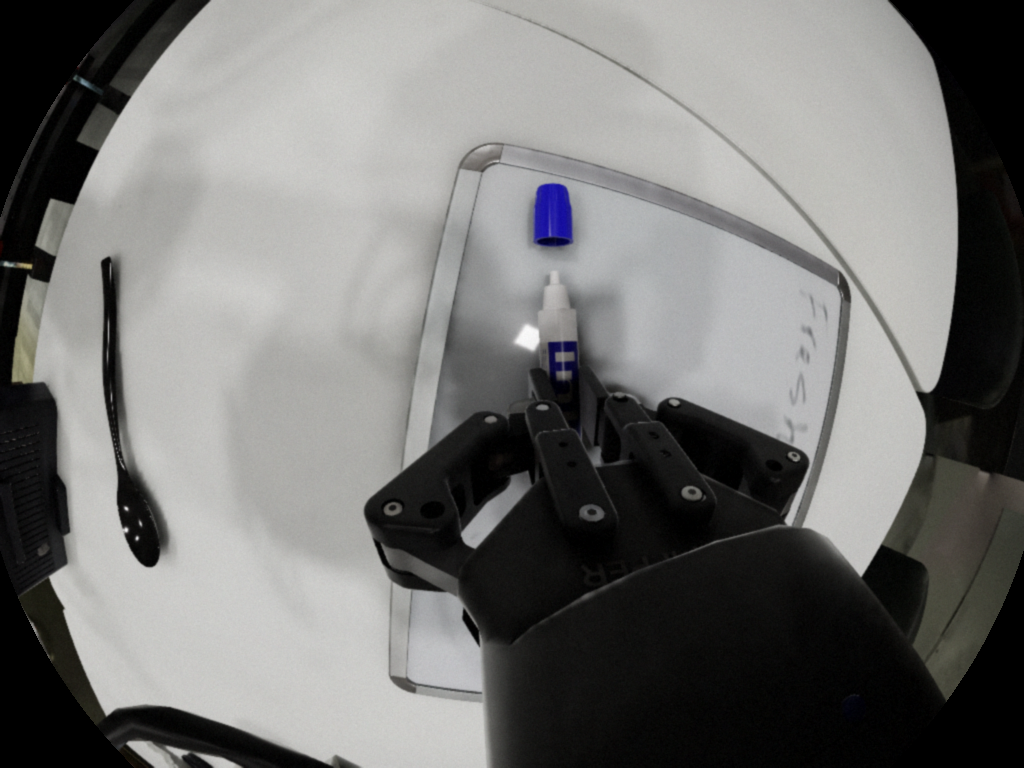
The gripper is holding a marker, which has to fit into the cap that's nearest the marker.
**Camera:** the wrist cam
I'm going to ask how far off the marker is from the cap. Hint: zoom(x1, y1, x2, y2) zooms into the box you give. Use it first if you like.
zoom(460, 200, 630, 370)
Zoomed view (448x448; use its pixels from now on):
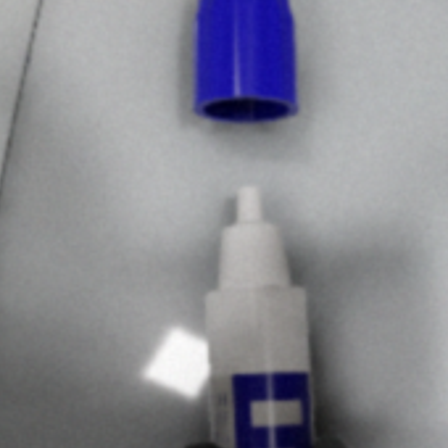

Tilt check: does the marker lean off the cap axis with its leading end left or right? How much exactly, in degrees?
3° left

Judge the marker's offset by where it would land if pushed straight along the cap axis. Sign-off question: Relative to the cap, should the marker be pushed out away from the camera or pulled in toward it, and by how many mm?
In toward the camera, 3 mm

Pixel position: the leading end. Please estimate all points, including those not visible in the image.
[248, 189]

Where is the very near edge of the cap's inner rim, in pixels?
[245, 98]

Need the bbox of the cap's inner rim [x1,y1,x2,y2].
[203, 98, 289, 120]

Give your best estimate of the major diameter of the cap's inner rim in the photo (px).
86

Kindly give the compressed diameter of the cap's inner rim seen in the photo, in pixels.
22

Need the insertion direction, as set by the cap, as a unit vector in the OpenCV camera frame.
[0.00, -0.99, -0.12]

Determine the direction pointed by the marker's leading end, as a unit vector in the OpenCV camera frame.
[-0.05, -1.00, -0.07]

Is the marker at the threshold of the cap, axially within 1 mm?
No

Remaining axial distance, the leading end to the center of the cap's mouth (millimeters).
14 mm

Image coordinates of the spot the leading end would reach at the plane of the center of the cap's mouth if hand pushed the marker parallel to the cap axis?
[247, 114]

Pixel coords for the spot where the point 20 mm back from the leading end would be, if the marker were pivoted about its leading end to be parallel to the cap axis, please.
[248, 302]
